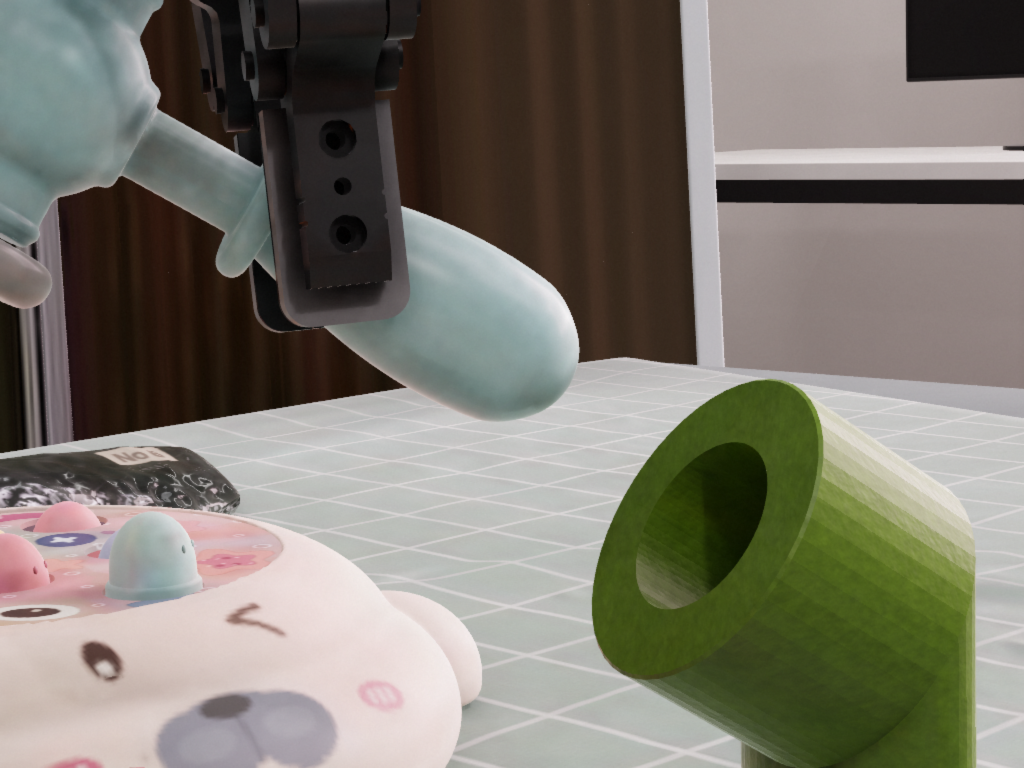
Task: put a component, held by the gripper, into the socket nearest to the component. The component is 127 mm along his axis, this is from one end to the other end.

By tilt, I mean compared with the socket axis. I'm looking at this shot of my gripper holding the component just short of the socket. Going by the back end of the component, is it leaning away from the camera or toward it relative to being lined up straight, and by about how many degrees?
Away from the camera, 12°

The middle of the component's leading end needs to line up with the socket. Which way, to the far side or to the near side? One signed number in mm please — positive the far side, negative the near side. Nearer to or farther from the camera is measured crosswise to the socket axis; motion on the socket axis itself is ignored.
-18

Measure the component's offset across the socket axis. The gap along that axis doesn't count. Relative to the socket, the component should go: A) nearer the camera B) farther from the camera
A

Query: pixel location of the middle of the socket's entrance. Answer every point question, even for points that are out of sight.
(700, 524)

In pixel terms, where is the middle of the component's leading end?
(568, 382)

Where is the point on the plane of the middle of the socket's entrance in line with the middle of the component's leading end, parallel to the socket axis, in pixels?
(685, 456)

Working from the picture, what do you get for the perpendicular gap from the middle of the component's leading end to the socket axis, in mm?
20 mm
